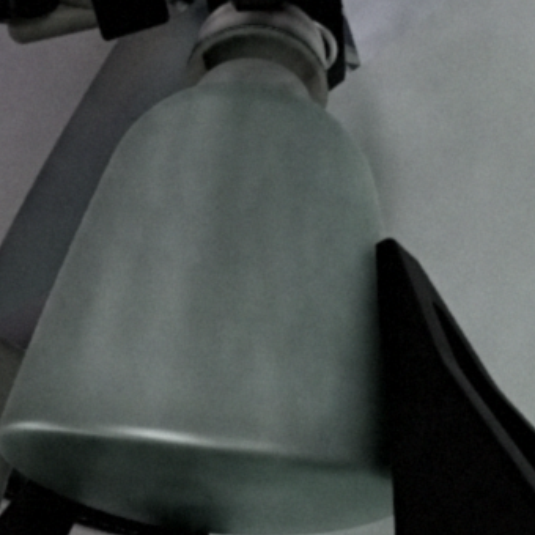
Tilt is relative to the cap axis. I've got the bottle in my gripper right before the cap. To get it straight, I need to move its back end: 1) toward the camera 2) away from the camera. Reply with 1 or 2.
2
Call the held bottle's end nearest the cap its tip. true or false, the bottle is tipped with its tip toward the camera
false
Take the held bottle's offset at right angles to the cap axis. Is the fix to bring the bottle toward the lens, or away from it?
Toward the lens, 3.4 mm.
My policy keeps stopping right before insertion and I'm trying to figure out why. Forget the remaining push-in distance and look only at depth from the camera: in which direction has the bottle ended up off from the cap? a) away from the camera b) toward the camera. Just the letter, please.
a
